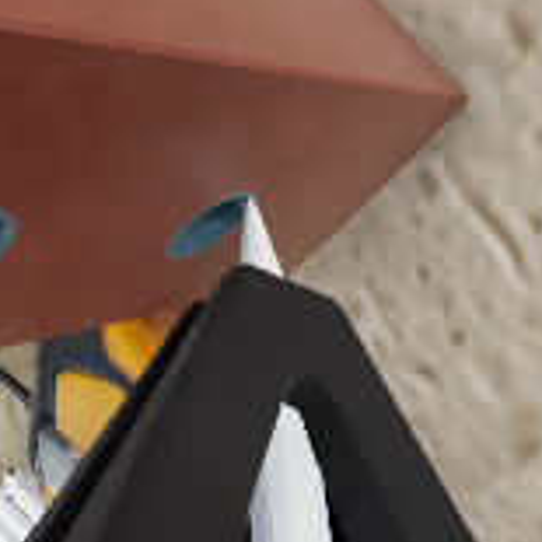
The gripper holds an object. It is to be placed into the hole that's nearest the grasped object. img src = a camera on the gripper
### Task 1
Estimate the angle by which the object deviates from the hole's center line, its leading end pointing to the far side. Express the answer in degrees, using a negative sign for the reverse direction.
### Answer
+24
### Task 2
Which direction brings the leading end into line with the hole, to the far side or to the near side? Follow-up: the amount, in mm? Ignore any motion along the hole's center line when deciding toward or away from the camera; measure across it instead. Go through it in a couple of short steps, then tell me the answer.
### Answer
Leading end at (250, 201), hole at (212, 226)
Gap along the axis ≈ 1.3 mm
Pushed straight in, it lands at (245, 193)
Its miss has a component of 7.6 px to the near side
Scale that way ≈ 2.44 px/mm
Offset = 7.6 / 2.44 = 3.1 mm
=> Far side, 3.1 mm
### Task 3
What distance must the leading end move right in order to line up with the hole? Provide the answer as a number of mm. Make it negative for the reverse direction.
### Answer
-6.0
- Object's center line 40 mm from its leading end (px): (287, 499)
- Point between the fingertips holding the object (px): (261, 305)
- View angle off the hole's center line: 72°
